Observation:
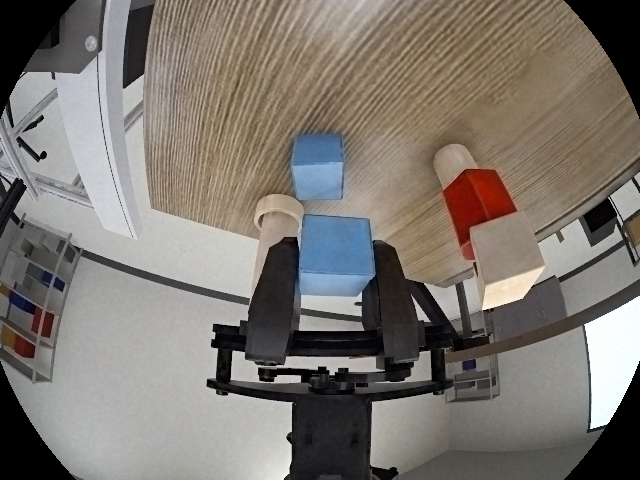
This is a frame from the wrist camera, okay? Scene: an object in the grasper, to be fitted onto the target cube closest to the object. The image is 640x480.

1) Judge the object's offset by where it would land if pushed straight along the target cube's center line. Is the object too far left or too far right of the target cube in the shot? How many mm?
Right, 7.4 mm
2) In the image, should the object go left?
Yes
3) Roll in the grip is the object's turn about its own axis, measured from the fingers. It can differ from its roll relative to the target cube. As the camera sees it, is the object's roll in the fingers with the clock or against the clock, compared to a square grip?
with the clock
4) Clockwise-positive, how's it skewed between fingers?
+7°
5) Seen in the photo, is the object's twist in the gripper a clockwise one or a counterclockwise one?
It's a clockwise twist.
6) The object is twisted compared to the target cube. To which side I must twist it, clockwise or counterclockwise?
Counterclockwise
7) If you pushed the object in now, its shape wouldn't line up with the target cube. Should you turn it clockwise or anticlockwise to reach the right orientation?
Turn it anticlockwise.
